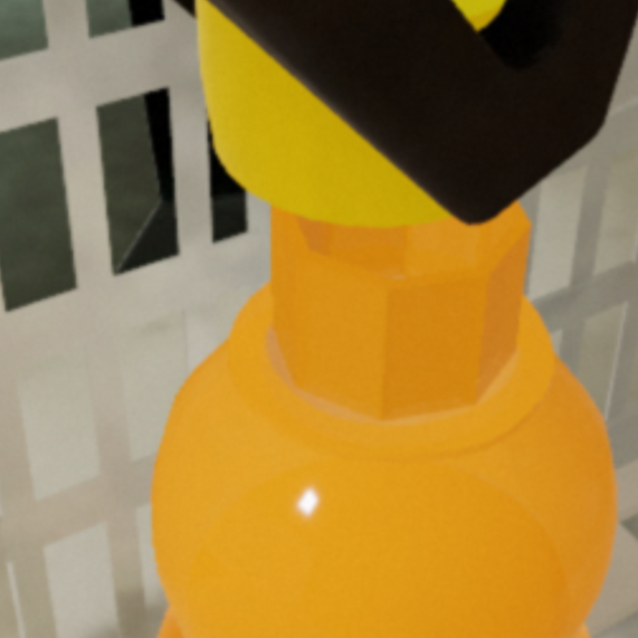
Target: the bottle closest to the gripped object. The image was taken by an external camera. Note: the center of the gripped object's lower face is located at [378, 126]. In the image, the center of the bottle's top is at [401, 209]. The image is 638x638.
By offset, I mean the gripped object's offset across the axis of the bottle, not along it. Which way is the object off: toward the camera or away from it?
Toward the camera, 1.0 mm.
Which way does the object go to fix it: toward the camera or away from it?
Away from the camera, 1.0 mm.
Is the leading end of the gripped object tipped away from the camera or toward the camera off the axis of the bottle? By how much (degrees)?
Away, 2°
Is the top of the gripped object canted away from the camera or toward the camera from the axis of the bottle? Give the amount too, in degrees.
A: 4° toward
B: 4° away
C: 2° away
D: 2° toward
D
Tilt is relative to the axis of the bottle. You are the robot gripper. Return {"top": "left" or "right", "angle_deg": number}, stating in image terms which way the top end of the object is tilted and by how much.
{"top": "left", "angle_deg": 3}
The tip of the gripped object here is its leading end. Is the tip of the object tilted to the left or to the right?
The tip is tilted to the right.
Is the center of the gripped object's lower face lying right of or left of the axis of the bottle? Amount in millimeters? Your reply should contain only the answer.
Left, 2.4 mm
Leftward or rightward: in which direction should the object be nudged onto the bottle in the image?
Rightward
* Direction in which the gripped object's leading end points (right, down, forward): [-0.06, 0.72, 0.69]
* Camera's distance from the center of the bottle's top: 14.0 cm
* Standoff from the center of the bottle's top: 9.1 mm
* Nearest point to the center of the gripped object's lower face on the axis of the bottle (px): [406, 122]
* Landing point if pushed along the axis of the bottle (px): [374, 214]
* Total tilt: 3°
